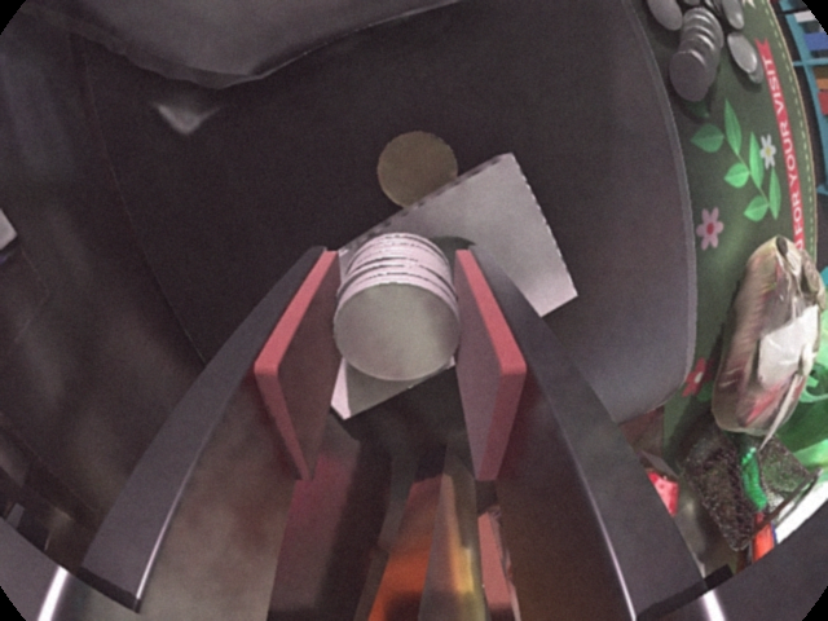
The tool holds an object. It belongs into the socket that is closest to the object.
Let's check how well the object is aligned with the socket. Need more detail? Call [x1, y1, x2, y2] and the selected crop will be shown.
[170, 50, 530, 410]
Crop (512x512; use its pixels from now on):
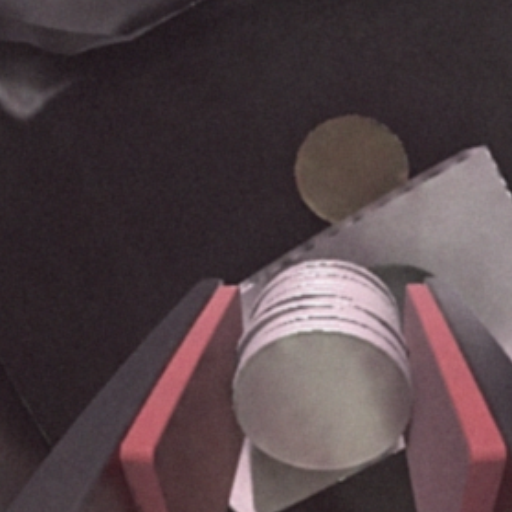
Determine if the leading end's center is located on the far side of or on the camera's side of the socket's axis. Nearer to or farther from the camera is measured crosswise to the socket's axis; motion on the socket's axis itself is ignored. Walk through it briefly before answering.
Leading end at [325, 327], socket at [393, 335]
Gap along the axis ≈ 7.2 mm
Pushed straight in, it lands at [325, 316]
Its miss has a component of 30.0 px towards the camera
Scale that way ≈ 5.13 px/mm
Offset = 30.0 / 5.13 = 5.8 mm
Answer: Camera's side
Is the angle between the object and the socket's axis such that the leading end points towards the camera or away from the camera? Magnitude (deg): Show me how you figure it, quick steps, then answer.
Leading end at [325, 327]
20 mm back along its center line: [320, 401]
If it were straight, that would be at [321, 373]
The difference has a component of 29.4 px away from the camera
At about 6.82 px/mm, that's 29.4 / 6.82 = 4.3 mm
Its rear end leans asin(4.3 / 20) = 12° that way, so its leading end points towards the camera
Answer: 12° towards
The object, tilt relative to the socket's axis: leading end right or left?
Right
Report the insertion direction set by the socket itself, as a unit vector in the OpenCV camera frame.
[-0.02, -0.38, 0.92]
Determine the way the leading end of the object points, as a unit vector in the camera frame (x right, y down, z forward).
[-0.01, -0.58, 0.82]
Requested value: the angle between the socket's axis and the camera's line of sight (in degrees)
19
